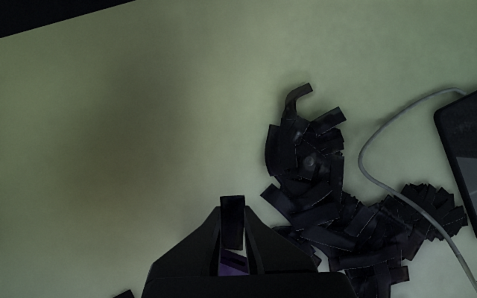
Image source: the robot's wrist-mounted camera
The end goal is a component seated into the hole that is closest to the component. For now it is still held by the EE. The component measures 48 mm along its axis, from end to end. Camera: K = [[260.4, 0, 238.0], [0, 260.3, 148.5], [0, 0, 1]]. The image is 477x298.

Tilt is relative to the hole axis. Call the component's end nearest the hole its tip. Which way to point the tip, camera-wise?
Toward the camera.
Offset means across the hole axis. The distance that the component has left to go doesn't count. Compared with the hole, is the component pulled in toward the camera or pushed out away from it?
Pushed out
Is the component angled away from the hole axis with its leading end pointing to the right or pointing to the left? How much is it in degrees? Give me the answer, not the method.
Right, 12°
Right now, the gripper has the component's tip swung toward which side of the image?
Right
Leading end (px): [231, 249]
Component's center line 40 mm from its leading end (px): [234, 205]
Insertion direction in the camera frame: [-0.29, 0.88, 0.38]
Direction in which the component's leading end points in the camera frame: [-0.04, 0.88, 0.48]
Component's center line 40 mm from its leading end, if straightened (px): [249, 204]
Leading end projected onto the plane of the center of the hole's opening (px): [230, 252]
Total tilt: 15°
